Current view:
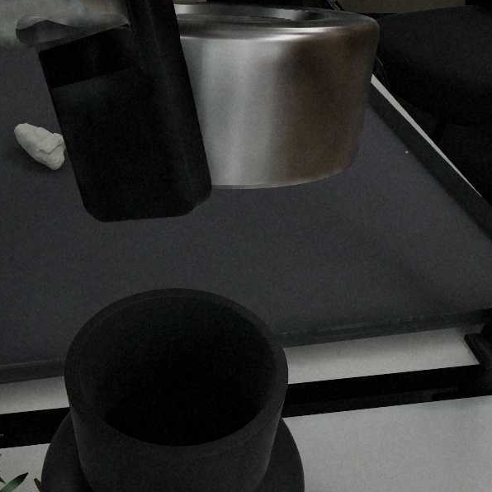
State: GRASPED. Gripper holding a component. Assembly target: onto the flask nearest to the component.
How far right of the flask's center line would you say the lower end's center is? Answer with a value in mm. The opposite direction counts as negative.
5.6
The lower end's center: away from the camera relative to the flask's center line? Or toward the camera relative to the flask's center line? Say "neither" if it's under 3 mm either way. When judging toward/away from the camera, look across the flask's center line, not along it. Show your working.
Lower end at [216, 143], flask at [177, 361]
Gap along the axis ≈ 36.6 mm
Pushed straight on, it lands at [206, 280]
Its miss has a component of 82.1 px away from the camera
Scale that way ≈ 3.03 px/mm
Offset = 82.1 / 3.03 = 27.1 mm
Final answer: away
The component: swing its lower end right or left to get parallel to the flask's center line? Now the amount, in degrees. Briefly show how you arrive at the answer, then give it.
Lower end at [216, 143]
20 mm back along its center line: [220, 32]
If it were straight, that would be at [224, 38]
The difference has a component of 3.4 px left
At about 5.56 px/mm, that's 3.4 / 5.56 = 0.6 mm
Its top leans asin(0.6 / 20) = 2° that way, so its lower end points right
Final answer: left, 2°
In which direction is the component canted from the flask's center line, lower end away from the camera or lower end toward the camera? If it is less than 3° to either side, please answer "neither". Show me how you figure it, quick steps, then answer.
If it were straight, the component would be seen about 62° from end-on
It's seen about 75° from end-on
Its top leans 75 - 62 = 13° away from the camera, so its lower end points toward the camera
Final answer: toward
